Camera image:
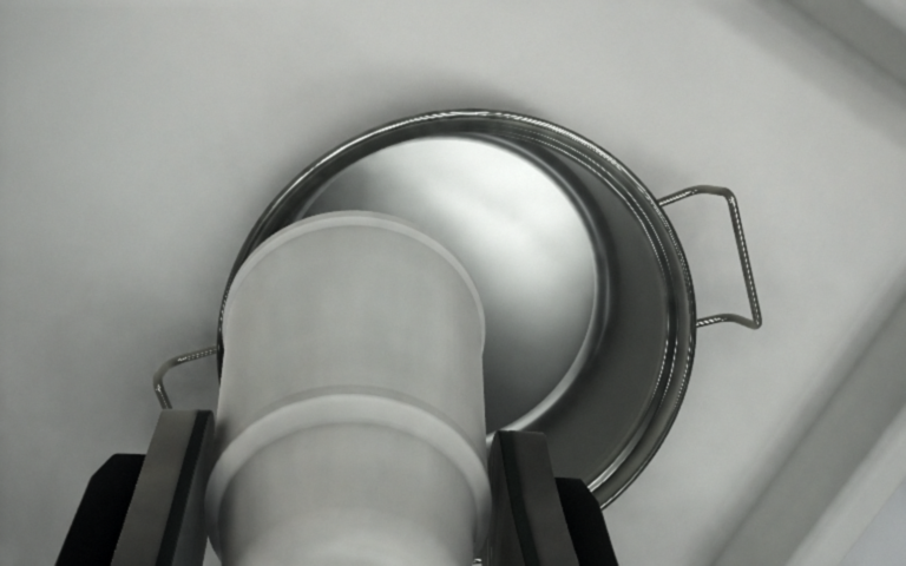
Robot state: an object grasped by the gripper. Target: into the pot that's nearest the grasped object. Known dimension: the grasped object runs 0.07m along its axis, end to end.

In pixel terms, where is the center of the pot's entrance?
(465, 354)
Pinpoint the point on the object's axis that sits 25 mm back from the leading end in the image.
(353, 407)
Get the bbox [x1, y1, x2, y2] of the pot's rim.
[225, 119, 689, 560]
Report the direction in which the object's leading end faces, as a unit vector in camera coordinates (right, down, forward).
[-0.07, -0.46, 0.89]
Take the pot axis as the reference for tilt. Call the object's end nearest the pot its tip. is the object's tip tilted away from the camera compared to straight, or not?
no
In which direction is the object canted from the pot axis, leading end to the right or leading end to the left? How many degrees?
7 deg right
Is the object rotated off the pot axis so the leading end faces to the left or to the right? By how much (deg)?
7 deg right
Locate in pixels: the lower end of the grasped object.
(355, 327)
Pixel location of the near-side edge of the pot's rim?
(393, 129)
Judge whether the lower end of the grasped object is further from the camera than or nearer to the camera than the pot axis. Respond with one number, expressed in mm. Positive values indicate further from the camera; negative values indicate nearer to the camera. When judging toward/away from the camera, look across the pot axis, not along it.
-20
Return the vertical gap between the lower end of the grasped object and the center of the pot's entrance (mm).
21
